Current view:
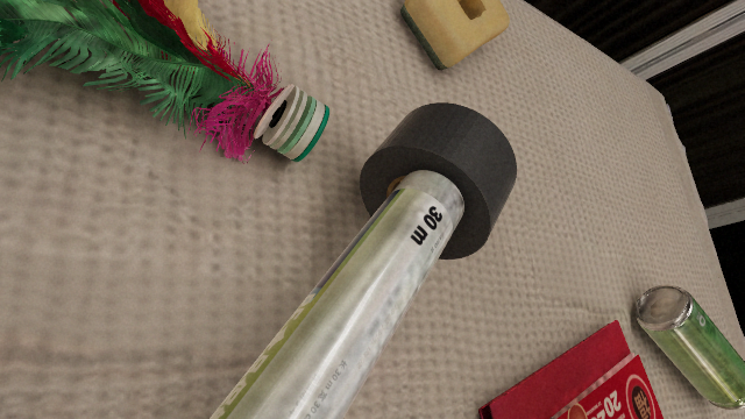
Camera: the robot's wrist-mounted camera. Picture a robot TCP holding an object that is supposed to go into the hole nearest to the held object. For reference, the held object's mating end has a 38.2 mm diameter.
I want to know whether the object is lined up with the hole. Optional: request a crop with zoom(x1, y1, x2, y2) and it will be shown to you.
zoom(170, 40, 530, 400)
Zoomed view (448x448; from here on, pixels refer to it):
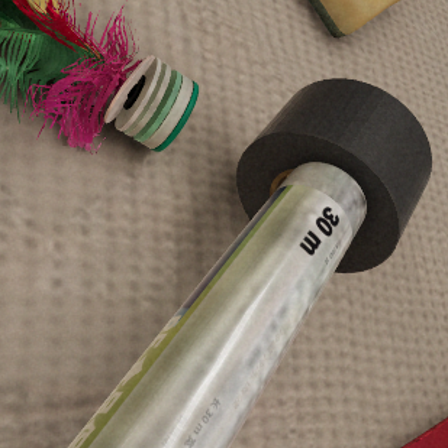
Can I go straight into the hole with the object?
Not yet. Move the object 2.3 mm left and 13.0 mm away from the camera. Then slide it straight in.
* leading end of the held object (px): x=327, y=196
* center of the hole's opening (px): x=312, y=208
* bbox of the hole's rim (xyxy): [274, 172, 353, 241]
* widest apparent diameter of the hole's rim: 87 px
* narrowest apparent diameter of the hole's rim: 59 px
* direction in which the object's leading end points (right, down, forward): [0.49, -0.60, 0.64]
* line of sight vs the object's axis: 45°
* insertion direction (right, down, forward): [0.47, -0.61, 0.63]
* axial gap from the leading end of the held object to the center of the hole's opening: 1.6 mm
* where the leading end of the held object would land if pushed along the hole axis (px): x=328, y=194
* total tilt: 1°
